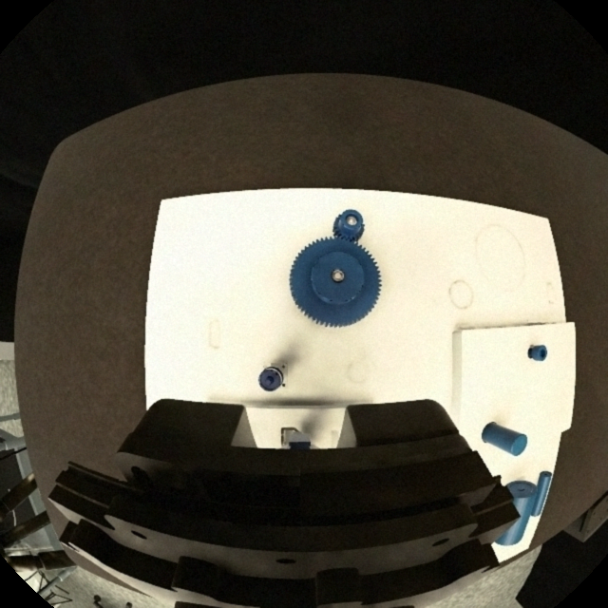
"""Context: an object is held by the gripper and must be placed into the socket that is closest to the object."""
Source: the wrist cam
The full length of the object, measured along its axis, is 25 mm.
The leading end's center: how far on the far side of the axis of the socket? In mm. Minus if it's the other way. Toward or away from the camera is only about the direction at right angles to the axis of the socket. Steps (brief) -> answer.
Leading end at x=300, y=444, socket at x=291, y=442
Gap along the axis ≈ 6.5 mm
Pushed straight in, it lands at x=300, y=440
Its miss has a component of 2.9 px toward the camera
Scale that way ≈ 1.36 px/mm
Offset = 2.9 / 1.36 = 2.1 mm
=> -2.1

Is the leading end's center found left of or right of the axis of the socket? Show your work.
Leading end at x=300, y=444, socket at x=291, y=442
Gap along the axis ≈ 6.5 mm
Pushed straight in, it lands at x=300, y=440
Its miss has a component of 8.6 px right
Scale that way ≈ 1.52 px/mm
Offset = 8.6 / 1.52 = 5.7 mm
=> right

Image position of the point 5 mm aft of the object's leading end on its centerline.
x=300, y=446

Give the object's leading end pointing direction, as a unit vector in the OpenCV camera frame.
[-0.01, 0.17, 0.99]

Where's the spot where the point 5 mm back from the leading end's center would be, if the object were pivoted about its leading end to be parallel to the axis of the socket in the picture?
x=300, y=446
